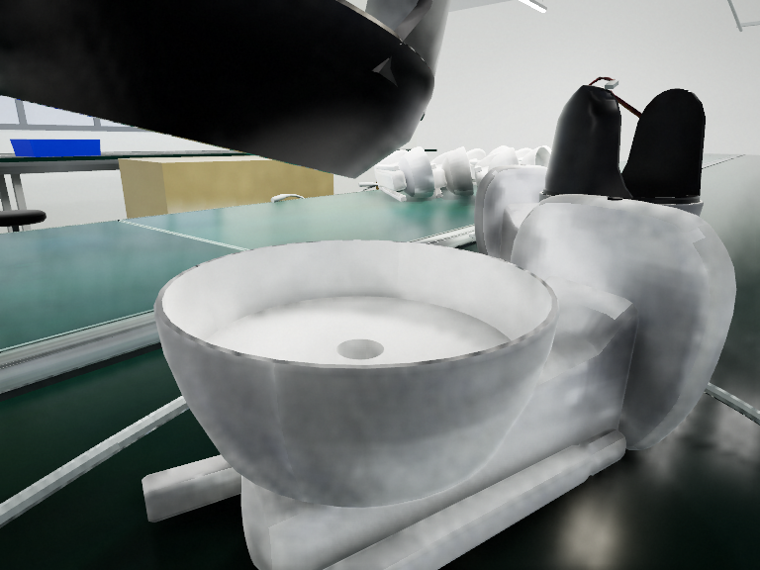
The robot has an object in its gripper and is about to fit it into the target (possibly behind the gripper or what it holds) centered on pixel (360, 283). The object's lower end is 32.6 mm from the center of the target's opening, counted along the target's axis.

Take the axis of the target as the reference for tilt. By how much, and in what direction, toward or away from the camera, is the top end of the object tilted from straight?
3° away from the camera
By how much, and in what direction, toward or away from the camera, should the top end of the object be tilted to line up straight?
3° toward the camera
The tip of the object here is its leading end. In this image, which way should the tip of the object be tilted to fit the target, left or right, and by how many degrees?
Right, 13 degrees
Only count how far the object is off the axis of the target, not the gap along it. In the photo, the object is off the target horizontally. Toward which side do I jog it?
The right side
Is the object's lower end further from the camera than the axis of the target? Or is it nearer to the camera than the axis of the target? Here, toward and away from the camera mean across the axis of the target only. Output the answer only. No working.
Nearer
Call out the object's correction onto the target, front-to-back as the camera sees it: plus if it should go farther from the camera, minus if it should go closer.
+6.6 mm
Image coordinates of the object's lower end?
[193, 140]
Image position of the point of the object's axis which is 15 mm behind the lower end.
[204, 59]
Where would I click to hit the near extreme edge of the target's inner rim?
[404, 364]
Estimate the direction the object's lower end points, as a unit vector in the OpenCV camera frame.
[-0.22, 0.95, 0.20]
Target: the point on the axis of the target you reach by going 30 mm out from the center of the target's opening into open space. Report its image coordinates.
[359, 153]
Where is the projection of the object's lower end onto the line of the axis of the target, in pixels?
[359, 141]
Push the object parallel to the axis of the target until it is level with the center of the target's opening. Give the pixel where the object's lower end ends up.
[210, 300]
